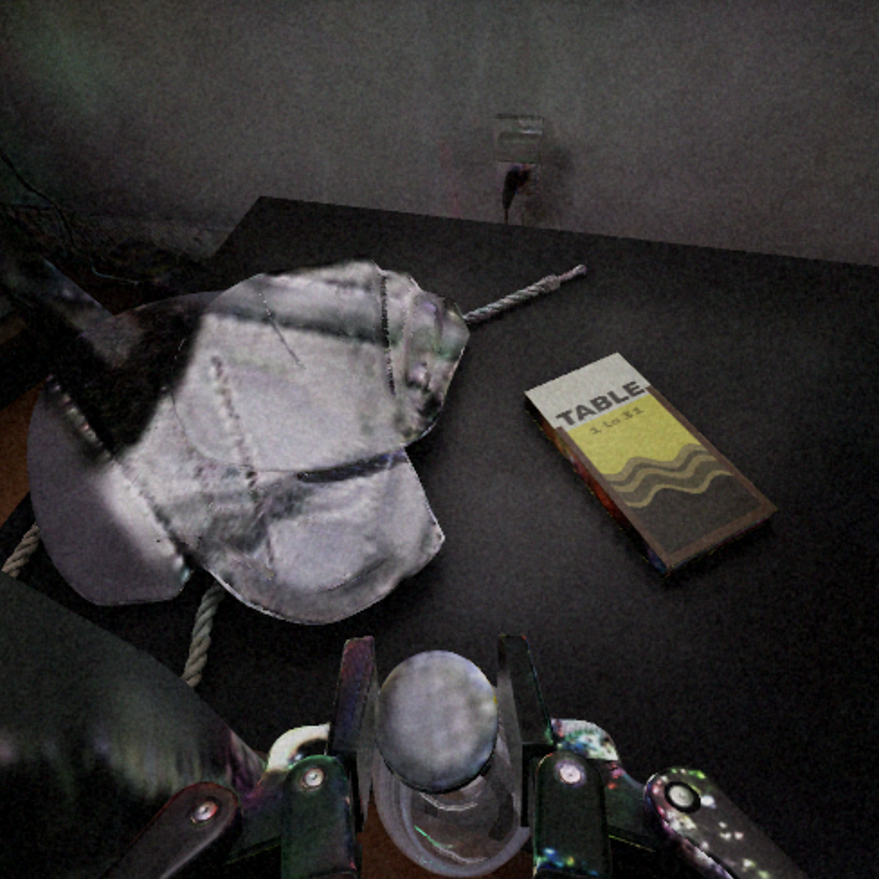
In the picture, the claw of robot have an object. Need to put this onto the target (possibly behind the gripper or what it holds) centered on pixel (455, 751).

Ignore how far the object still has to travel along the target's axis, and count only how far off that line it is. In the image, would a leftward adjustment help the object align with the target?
No

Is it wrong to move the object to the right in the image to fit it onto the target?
No

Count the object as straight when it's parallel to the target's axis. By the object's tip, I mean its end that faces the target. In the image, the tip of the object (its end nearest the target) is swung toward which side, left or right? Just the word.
left

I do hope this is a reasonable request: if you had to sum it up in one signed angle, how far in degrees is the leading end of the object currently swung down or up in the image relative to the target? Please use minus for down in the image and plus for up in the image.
+8°
